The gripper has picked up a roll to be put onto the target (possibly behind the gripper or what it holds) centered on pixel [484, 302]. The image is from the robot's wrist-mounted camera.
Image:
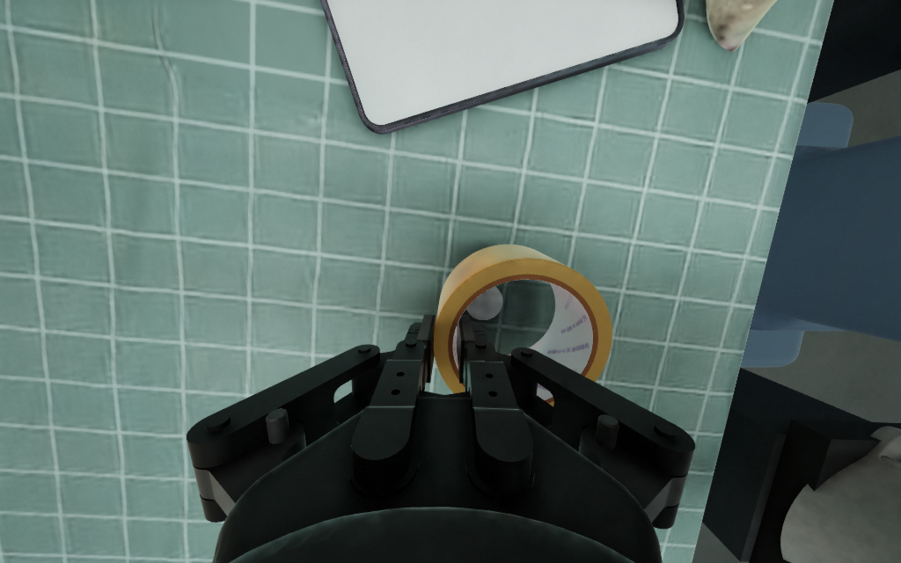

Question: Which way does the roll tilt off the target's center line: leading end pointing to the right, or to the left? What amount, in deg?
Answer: right, 4 deg
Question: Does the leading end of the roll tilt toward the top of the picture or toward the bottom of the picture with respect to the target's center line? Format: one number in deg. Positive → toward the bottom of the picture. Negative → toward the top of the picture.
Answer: -7
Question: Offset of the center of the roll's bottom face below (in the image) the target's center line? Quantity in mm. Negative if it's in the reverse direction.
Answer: 4
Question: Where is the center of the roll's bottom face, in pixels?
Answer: (504, 309)
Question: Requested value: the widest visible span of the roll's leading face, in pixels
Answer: 132 px
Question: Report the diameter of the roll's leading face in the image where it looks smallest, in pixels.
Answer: 121 px
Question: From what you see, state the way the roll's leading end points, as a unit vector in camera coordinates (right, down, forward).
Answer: [0.01, -0.26, 0.96]
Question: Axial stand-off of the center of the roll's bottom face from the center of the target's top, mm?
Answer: Can't tell exactly at this size: about 0 to 18 mm. A closer look would help.
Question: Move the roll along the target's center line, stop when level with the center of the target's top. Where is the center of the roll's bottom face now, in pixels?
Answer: (501, 306)
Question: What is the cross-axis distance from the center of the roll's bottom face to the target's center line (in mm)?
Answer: 13 mm
